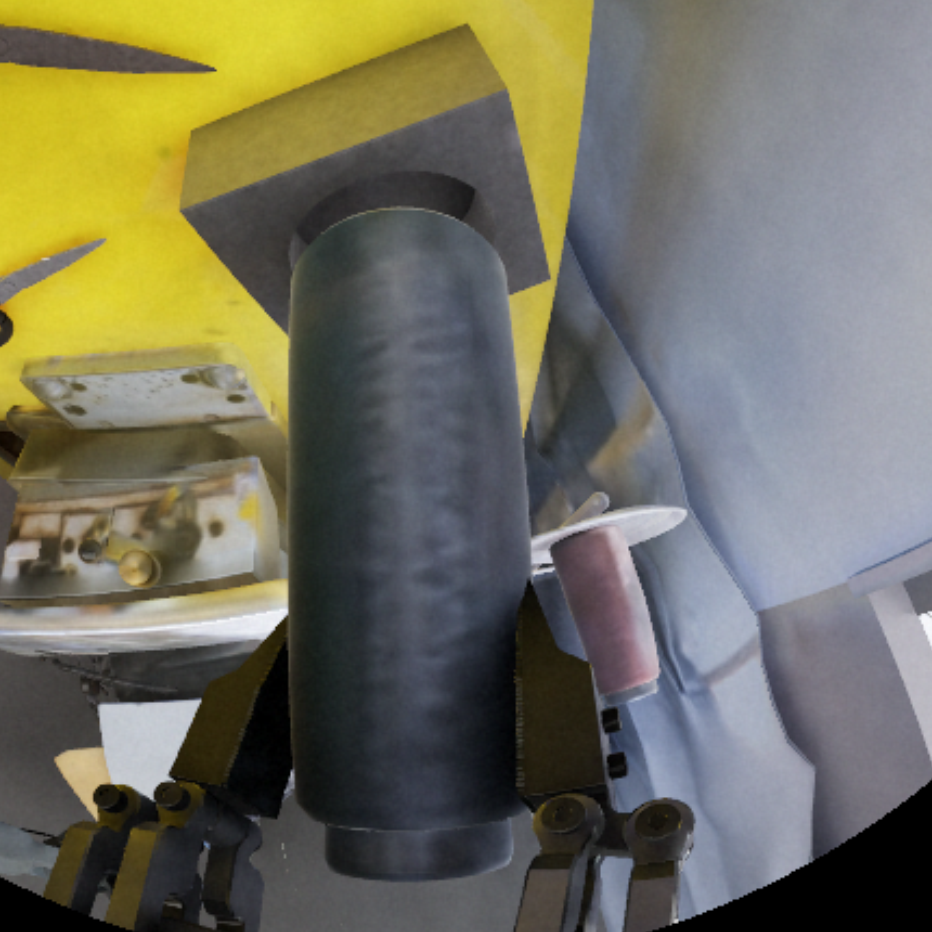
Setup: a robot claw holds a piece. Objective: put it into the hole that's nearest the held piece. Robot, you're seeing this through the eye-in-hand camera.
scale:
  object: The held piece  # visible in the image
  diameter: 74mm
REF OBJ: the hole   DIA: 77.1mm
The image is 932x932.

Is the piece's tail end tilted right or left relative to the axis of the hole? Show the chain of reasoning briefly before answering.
Leading end at (399, 285)
50 mm back along its center line: (403, 404)
If it were straight, that would be at (429, 413)
The difference has a component of 22.8 px left
At about 3.45 px/mm, that's 22.8 / 3.45 = 6.6 mm
Its tail end leans asin(6.6 / 50) = 8° that way, so its leading end points right
=> Left
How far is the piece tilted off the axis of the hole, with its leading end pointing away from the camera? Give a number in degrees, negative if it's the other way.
9
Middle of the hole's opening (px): (395, 250)
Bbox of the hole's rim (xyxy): [289, 171, 495, 312]
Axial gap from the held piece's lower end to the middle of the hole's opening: 16.1 mm
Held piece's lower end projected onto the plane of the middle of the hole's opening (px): (391, 251)
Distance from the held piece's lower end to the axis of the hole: 1.4 mm
